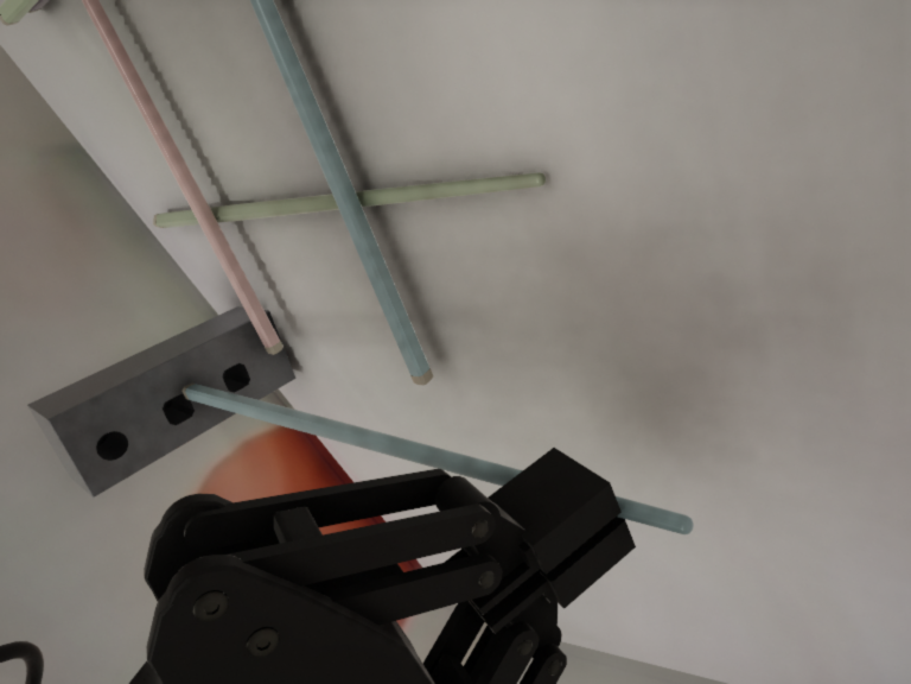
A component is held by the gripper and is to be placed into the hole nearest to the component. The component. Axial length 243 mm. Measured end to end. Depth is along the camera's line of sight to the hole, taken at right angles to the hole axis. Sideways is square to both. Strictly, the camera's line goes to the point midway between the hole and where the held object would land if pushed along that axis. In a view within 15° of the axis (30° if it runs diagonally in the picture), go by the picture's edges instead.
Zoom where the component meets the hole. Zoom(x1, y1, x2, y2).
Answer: zoom(150, 310, 270, 430)
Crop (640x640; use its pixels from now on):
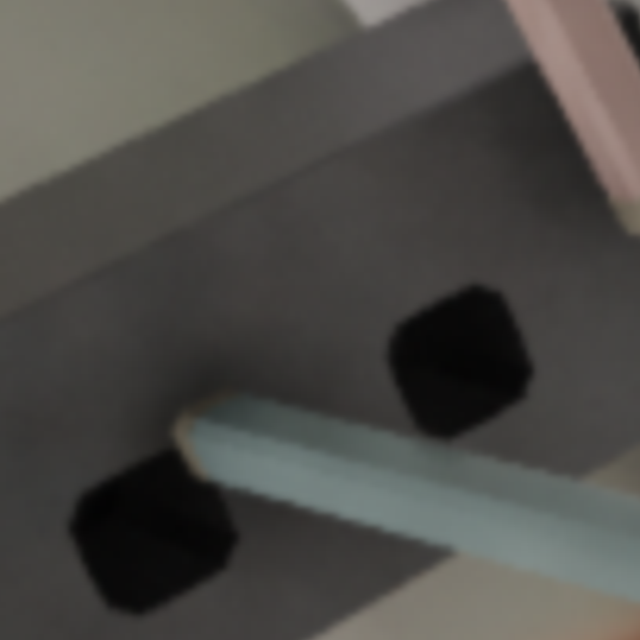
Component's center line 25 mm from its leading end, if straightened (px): (342, 480)
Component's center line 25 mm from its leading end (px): (328, 464)
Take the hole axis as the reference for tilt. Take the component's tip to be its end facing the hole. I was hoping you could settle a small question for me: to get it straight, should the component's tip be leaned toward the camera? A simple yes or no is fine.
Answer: Yes
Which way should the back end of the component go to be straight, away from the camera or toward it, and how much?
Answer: Away from the camera, 3.8 degrees.
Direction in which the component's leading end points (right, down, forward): [-0.69, -0.04, 0.72]
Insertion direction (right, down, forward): [-0.72, -0.10, 0.69]
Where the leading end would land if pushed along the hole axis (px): (210, 432)
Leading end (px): (215, 433)
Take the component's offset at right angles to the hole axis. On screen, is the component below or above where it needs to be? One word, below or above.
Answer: above
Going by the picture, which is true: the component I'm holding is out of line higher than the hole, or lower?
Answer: higher
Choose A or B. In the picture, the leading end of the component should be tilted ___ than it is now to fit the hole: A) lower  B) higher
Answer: B
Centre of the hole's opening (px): (154, 532)
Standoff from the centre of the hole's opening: 1.0 mm
